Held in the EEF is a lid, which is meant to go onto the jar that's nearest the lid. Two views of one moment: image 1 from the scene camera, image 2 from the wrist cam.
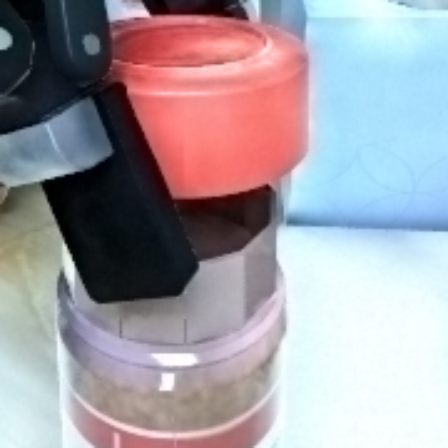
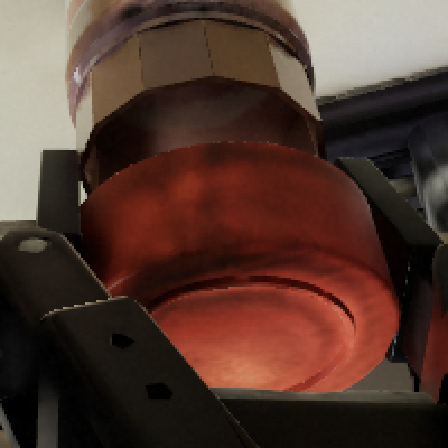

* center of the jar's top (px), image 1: x=169, y=199
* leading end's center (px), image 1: x=180, y=131
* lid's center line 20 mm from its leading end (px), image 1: x=179, y=43
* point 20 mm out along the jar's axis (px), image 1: x=168, y=116
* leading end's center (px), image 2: x=216, y=246
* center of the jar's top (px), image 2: x=201, y=169
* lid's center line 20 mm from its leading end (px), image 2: x=233, y=346
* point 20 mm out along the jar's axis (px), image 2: x=215, y=254
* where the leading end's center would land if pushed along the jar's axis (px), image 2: x=204, y=177
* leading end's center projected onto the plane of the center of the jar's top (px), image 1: x=180, y=199

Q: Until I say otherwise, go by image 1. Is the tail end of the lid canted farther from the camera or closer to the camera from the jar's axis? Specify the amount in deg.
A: farther, 1°

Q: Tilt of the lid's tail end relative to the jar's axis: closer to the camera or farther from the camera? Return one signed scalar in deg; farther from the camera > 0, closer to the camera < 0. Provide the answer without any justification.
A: +1

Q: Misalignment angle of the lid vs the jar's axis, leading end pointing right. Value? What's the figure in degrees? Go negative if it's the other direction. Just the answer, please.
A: 0

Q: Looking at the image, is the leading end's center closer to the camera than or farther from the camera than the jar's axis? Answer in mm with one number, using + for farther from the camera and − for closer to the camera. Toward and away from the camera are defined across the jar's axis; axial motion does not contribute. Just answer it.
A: 0

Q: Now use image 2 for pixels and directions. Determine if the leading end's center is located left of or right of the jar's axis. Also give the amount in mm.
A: 0 mm

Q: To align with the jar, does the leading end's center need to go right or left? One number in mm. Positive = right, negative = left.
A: 0

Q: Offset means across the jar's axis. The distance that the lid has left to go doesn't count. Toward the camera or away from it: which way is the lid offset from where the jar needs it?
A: Away

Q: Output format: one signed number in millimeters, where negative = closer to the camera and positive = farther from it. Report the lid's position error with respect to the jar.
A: 2
